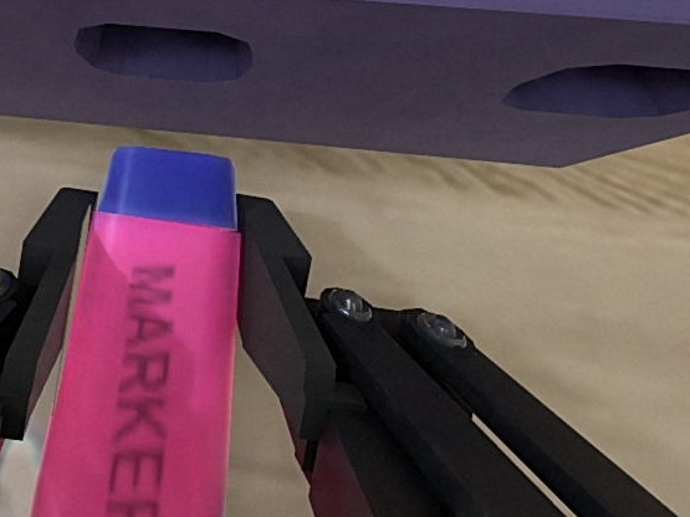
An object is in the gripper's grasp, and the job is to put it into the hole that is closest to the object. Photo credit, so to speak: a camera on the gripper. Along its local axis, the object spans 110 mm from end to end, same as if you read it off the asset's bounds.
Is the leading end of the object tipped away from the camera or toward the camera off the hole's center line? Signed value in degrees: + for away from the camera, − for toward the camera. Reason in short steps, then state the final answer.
If it were straight, the object would be seen about 76° from end-on
It's seen about 79° from end-on
Its rear end leans 79 - 76 = 3° away from the camera, so its leading end points toward the camera
Final answer: -3
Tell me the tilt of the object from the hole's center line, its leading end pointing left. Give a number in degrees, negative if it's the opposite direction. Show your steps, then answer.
Leading end at (173, 157)
30 mm back along its center line: (151, 355)
If it were straight, that would be at (153, 358)
The difference has a component of 2.0 px left
At about 6.58 px/mm, that's 2.0 / 6.58 = 0.3 mm
Its rear end leans asin(0.3 / 30) = 1° that way, so its leading end points right
Final answer: -1
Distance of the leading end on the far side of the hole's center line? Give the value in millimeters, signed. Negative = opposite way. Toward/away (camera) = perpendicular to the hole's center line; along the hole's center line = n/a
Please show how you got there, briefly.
Leading end at (173, 157), hole at (163, 56)
Gap along the axis ≈ 11.3 mm
Pushed straight in, it lands at (178, 101)
Its miss has a component of 42.7 px away from the camera
Scale that way ≈ 2.27 px/mm
Offset = 42.7 / 2.27 = 18.8 mm
Final answer: 18.8
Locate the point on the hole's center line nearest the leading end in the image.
(154, 123)
